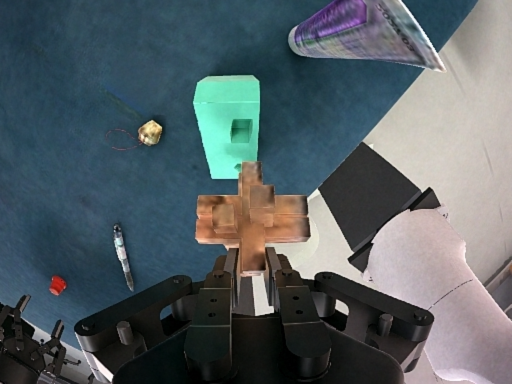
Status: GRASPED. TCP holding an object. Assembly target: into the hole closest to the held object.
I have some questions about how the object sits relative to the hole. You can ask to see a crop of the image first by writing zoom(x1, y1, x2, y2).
zoom(150, 110, 390, 350)
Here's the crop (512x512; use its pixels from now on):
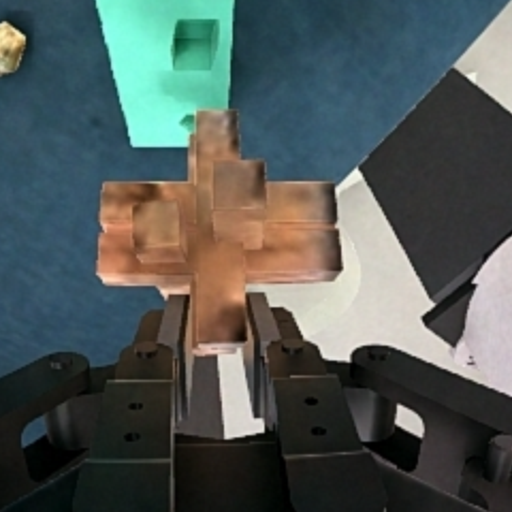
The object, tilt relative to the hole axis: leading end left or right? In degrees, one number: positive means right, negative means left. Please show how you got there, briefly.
Leading end at (212, 130)
50 mm back along its center line: (214, 274)
If it were straight, that would be at (213, 274)
The difference has a component of 0.6 px right
At about 3.32 px/mm, that's 0.6 / 3.32 = 0.2 mm
Its rear end leans asin(0.2 / 50) = 0° that way
Answer: 0
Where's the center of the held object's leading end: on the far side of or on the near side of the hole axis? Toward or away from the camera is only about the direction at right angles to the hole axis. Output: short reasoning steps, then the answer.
Leading end at (212, 130), hole at (194, 46)
Gap along the axis ≈ 29.0 mm
Pushed straight in, it lands at (211, 63)
Its miss has a component of 16.3 px to the far side
Scale that way ≈ 1.72 px/mm
Offset = 16.3 / 1.72 = 9.5 mm
Answer: Far side
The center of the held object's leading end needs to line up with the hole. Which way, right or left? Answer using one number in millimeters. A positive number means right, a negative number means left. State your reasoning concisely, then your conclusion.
Leading end at (212, 130), hole at (194, 46)
Gap along the axis ≈ 29.0 mm
Pushed straight in, it lands at (211, 63)
Its miss has a component of 17.3 px right
Scale that way ≈ 2.78 px/mm
Offset = 17.3 / 2.78 = 6.2 mm
Answer: -6.2
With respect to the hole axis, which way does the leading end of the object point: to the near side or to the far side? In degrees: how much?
0°
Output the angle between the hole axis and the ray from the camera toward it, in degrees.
50°
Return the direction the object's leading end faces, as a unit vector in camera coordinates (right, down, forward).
[-0.02, -0.90, 0.44]
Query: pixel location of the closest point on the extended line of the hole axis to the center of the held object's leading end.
(193, 115)
